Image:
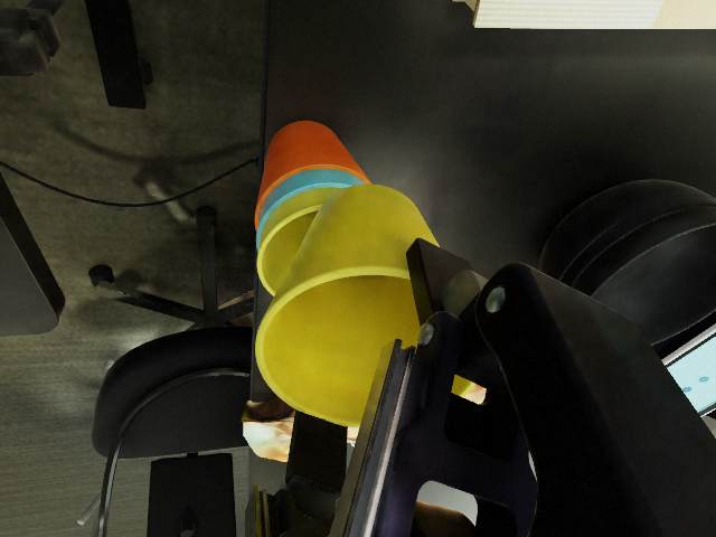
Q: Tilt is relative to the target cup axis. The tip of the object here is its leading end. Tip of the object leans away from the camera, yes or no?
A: Yes

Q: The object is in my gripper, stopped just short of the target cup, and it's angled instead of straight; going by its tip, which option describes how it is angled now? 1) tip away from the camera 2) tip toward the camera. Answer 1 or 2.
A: 1

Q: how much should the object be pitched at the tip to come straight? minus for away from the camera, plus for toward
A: +11°

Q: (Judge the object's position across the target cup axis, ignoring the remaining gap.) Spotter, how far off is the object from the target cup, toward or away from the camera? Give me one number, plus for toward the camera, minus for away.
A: +21.3 mm

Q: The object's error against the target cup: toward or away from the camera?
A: Toward

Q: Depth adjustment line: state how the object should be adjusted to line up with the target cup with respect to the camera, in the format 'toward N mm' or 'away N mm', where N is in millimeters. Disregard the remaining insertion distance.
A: away 21.3 mm

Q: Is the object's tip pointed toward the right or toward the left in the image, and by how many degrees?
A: Toward the right, 10°

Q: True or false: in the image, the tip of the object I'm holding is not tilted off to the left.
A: True

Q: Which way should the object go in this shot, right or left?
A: It should go left.

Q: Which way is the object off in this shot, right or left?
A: It's off to the right.
